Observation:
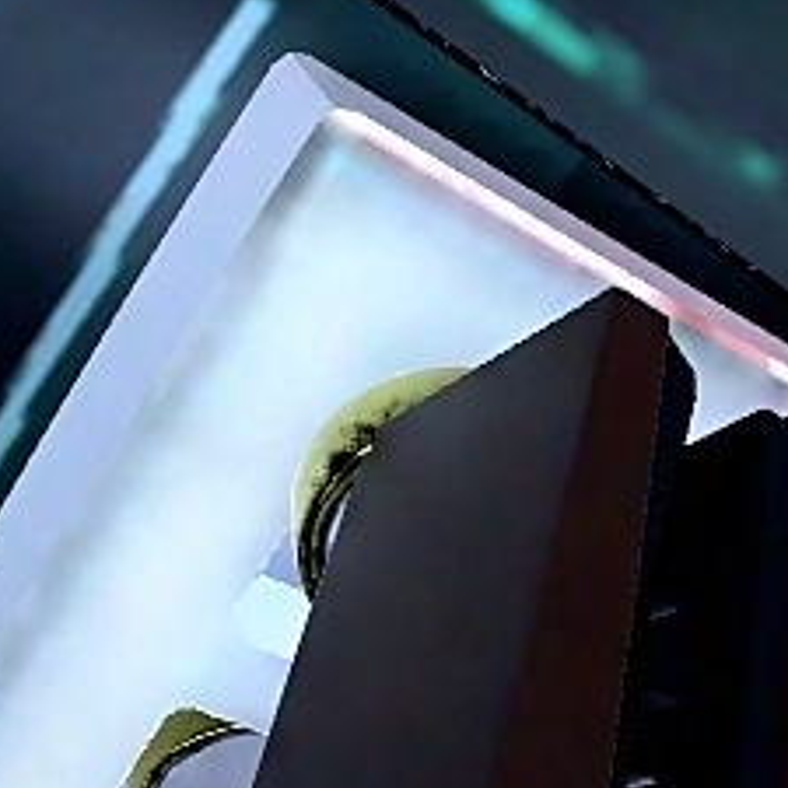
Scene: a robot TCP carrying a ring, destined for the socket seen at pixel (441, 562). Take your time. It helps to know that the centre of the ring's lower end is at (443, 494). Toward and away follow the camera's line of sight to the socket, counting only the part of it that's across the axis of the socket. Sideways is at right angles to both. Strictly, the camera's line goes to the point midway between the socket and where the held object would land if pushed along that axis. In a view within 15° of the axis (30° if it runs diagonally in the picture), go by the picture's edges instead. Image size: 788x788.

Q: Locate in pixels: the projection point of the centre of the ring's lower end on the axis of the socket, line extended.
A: (475, 621)

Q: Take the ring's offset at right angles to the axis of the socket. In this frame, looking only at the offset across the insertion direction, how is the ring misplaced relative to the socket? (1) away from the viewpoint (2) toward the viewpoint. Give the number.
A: 2

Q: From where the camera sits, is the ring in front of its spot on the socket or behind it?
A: in front

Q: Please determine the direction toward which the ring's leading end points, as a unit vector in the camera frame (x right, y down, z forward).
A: [-0.23, -0.40, 0.89]

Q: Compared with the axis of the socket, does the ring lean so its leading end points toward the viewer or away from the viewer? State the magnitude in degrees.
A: toward, 1.5°

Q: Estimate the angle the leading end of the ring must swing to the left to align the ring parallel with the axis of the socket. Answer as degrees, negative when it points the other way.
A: 9.9

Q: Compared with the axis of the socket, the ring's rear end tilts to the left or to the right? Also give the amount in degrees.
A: left, 9.9°

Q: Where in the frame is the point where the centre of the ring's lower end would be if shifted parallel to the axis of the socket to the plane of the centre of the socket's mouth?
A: (410, 439)

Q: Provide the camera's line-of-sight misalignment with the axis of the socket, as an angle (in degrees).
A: 36.6°
